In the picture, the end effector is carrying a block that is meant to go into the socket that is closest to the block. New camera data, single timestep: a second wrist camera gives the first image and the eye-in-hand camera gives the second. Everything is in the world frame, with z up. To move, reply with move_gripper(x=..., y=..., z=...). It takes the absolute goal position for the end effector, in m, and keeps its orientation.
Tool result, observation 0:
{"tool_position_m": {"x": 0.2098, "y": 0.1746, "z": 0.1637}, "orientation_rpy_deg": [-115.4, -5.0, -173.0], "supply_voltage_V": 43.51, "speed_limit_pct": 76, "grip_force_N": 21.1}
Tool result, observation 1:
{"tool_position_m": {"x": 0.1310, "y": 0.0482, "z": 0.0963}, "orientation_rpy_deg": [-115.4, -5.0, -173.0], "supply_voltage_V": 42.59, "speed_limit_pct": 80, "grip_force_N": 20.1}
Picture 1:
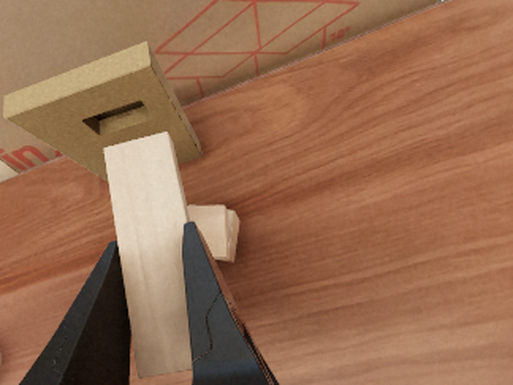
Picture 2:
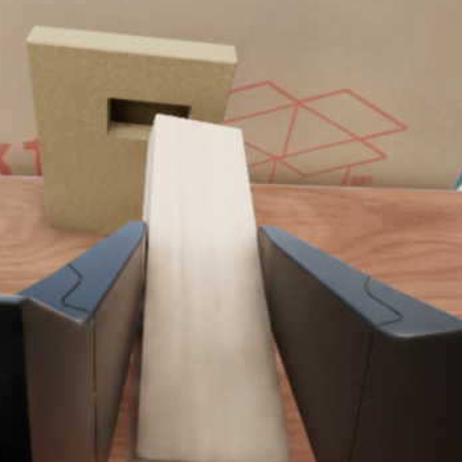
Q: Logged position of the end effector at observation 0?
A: {"x": 0.2098, "y": 0.1746, "z": 0.1637}
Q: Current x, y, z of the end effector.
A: {"x": 0.1310, "y": 0.0482, "z": 0.0963}
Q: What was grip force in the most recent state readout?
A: 20.1 N
